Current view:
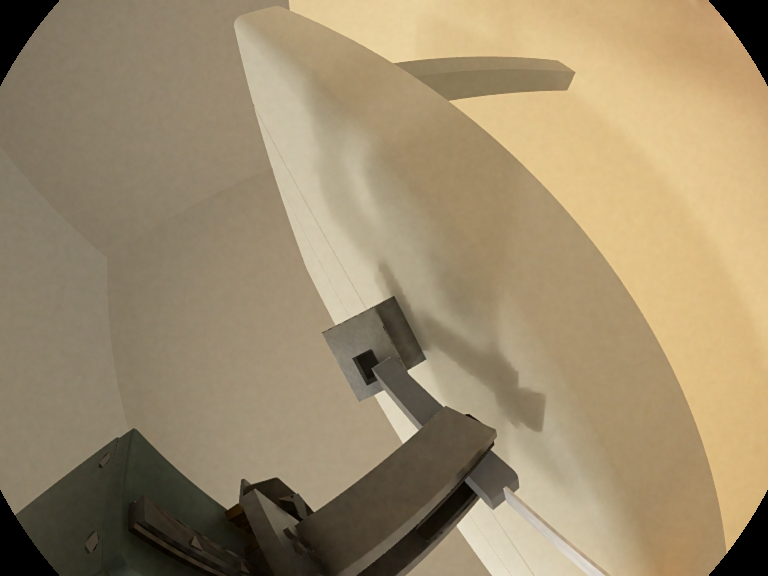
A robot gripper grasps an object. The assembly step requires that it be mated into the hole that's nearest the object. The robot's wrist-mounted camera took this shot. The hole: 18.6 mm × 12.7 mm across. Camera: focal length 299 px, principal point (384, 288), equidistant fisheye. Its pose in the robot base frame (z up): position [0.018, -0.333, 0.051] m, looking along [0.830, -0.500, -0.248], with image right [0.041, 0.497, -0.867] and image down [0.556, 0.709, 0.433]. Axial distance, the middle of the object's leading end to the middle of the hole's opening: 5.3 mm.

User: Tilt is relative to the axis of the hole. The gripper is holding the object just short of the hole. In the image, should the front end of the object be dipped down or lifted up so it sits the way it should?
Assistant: down
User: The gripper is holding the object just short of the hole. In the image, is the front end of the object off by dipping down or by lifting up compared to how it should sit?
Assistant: up
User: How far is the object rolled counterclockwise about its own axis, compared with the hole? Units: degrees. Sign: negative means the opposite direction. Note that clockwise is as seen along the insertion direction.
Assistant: 0.8
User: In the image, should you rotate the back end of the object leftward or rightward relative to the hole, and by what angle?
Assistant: Leftward, 24.1°
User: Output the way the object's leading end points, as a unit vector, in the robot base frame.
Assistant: [0.59, -0.81, 0.04]
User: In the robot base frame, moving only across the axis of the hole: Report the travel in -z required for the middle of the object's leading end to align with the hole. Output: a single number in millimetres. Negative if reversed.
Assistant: -7.4
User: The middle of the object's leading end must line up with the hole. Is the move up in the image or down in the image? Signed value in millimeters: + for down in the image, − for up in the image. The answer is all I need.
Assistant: -0.6
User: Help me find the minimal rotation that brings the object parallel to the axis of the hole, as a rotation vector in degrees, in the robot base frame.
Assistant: [12, 10, 25]
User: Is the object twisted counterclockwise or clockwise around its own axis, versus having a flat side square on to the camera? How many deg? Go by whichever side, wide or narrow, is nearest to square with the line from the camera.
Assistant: 11.3 degrees clockwise
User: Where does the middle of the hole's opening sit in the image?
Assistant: (369, 367)
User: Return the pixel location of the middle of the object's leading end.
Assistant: (384, 370)
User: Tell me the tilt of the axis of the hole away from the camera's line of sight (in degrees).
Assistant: 12.9
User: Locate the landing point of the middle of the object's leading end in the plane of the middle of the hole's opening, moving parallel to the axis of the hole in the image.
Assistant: (384, 368)
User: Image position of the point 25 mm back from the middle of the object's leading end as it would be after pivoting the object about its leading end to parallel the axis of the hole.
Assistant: (384, 382)
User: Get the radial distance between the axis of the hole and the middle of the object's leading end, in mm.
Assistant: 8.9
